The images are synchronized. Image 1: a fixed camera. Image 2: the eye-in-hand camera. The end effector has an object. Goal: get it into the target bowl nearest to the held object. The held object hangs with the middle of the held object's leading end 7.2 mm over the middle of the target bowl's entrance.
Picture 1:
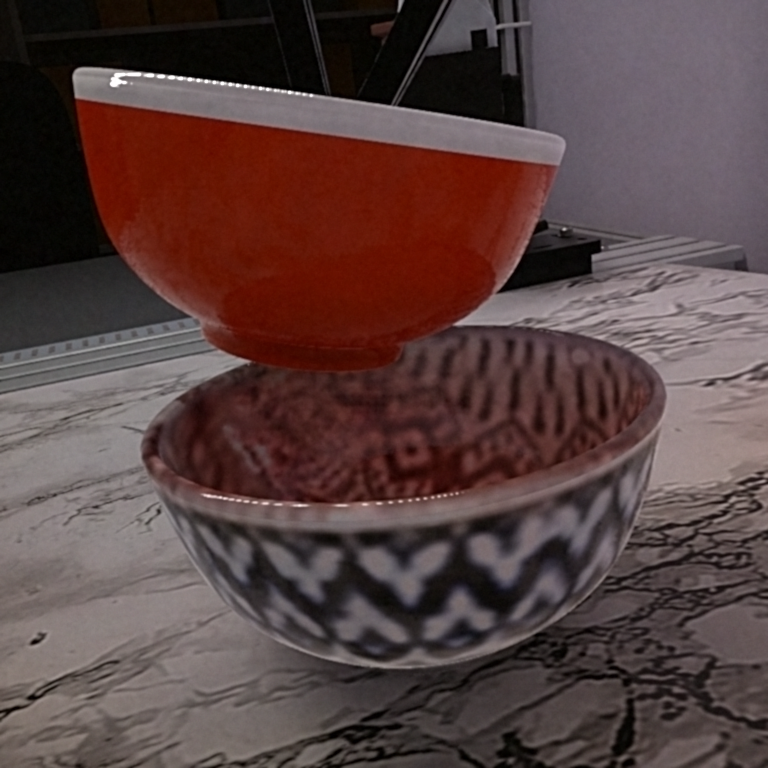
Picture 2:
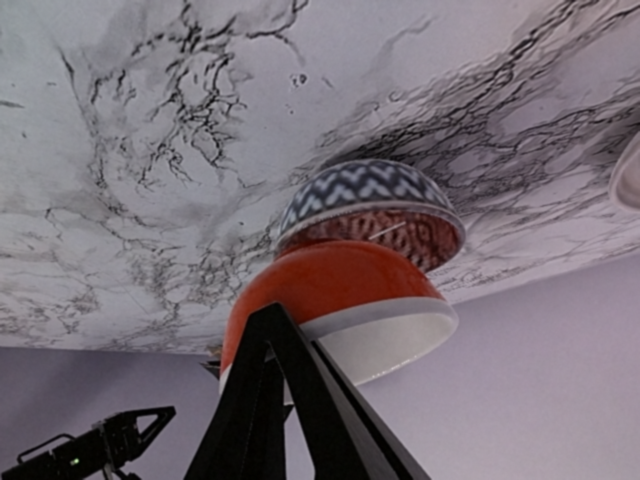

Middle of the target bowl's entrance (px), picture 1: (398, 390)
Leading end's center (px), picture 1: (302, 342)
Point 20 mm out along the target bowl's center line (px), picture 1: (388, 308)
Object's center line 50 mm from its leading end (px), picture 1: (323, 150)
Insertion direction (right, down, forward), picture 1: [0.12, 0.94, 0.31]
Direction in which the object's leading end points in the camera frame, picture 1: [-0.13, 0.95, 0.29]
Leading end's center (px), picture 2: (312, 265)
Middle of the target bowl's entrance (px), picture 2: (367, 258)
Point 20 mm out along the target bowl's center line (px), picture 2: (371, 288)
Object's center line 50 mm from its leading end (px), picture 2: (338, 346)
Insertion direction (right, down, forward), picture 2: [-0.07, -0.89, 0.46]
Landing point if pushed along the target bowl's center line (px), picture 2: (311, 254)
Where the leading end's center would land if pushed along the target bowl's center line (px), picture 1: (306, 367)

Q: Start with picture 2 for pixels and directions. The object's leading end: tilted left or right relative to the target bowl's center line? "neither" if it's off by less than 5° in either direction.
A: Left

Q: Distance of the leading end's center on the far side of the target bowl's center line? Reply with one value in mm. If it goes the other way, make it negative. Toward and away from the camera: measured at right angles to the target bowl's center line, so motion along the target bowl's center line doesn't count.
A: -16.0

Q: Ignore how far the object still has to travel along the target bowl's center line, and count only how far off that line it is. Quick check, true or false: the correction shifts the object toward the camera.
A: False

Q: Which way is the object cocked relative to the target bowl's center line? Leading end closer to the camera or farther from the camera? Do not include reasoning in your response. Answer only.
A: Farther
